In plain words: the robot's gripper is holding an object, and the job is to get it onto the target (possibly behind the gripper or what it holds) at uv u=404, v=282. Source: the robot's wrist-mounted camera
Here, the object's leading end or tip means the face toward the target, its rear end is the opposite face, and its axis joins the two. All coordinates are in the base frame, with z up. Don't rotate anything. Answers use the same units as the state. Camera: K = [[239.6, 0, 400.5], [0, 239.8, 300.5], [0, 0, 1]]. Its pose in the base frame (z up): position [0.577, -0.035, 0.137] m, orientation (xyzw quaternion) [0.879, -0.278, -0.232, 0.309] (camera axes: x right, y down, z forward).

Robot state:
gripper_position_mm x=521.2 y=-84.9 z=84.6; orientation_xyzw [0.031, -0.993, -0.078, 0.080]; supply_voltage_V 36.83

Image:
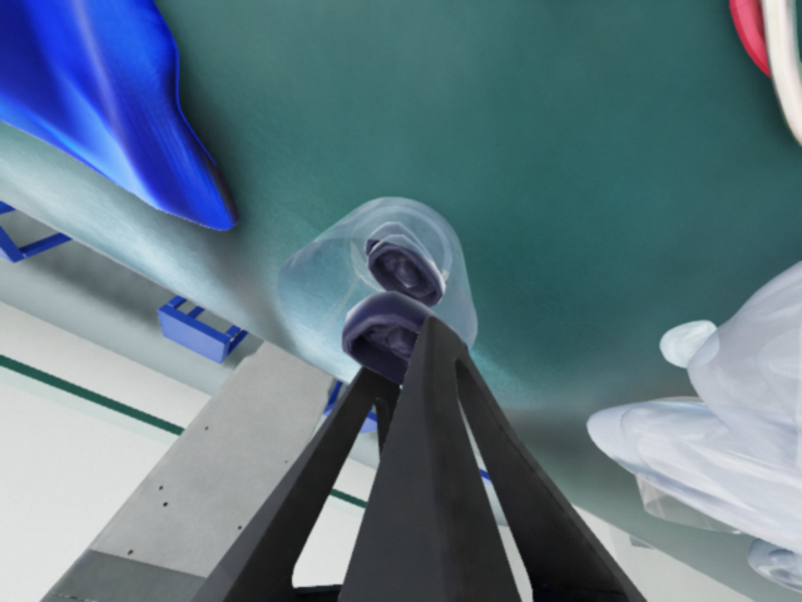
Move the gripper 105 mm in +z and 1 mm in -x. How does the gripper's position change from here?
x=-1.0 y=0.0 z=105.0

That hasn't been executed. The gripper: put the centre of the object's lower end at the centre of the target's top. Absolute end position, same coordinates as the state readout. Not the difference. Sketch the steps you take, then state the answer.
Now at x=521.2 y=-84.9 z=84.6
Move by x=-18.6 y=-2.5 z=-47.0
x: 521.2 - 18.6 = 502.6
y: -84.9 - 2.5 = -87.4
z: 84.6 - 47.0 = 37.6
Final answer: x=502.6 y=-87.4 z=37.6
